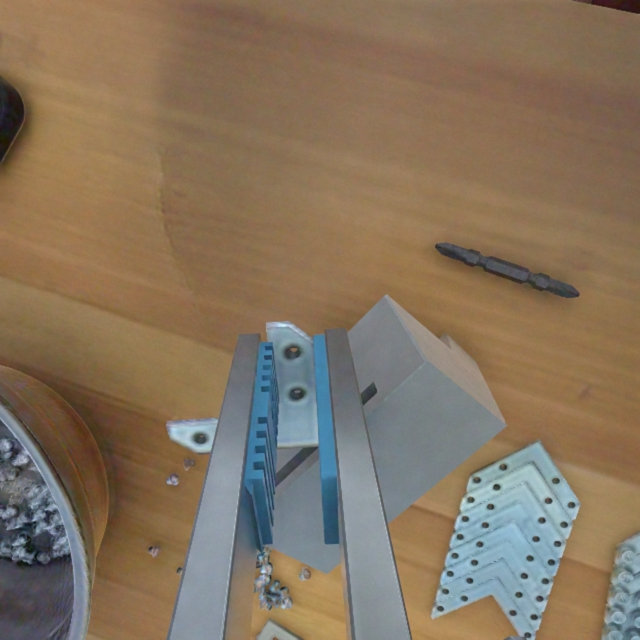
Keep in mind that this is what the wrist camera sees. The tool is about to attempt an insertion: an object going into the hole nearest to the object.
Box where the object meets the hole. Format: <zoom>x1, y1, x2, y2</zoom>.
<zoom>150, 330, 460, 640</zoom>
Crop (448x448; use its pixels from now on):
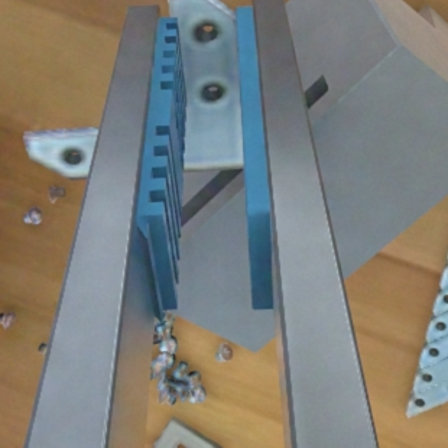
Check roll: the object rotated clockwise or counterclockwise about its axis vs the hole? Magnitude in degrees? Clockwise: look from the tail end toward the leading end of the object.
Clockwise, 7°
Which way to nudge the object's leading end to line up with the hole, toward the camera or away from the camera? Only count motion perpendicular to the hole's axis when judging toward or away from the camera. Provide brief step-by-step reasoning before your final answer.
Leading end at (250, 165), hole at (241, 161)
Gap along the axis ≈ 0.6 mm
Pushed straight in, it lands at (252, 166)
Its miss has a component of 12.3 px toward the camera
Scale that way ≈ 2.44 px/mm
Offset = 12.3 / 2.44 = 5.0 mm
Final answer: Away
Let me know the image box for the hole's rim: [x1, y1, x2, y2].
[163, 74, 329, 243]
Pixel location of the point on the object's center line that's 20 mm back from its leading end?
(178, 121)
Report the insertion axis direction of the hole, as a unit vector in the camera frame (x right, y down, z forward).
[0.73, 0.56, 0.40]
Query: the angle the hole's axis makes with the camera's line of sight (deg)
59°
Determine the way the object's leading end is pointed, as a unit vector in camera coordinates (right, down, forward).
[0.73, 0.55, 0.40]
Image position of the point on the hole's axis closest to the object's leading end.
(239, 159)
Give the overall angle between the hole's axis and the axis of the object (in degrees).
1°
